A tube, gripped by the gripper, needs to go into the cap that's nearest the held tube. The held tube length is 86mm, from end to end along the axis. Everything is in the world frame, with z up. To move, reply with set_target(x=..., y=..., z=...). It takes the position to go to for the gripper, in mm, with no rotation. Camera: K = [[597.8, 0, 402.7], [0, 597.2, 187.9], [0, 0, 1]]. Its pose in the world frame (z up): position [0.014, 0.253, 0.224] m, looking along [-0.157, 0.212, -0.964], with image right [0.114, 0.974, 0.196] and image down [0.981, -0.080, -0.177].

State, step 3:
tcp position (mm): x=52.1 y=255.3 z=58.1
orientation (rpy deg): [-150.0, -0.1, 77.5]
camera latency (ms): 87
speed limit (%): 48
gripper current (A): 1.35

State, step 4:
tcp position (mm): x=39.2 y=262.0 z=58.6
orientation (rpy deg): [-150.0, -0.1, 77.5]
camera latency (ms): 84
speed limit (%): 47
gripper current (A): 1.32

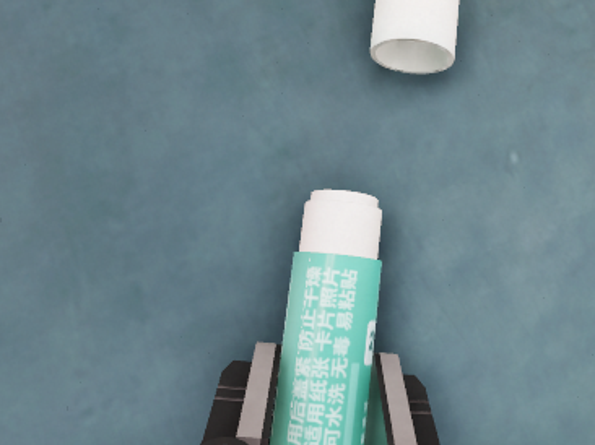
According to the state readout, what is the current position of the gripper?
x=39.2 y=262.0 z=58.6

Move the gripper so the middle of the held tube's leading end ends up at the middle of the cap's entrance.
set_target(x=-0.6, y=285.8, z=59.6)
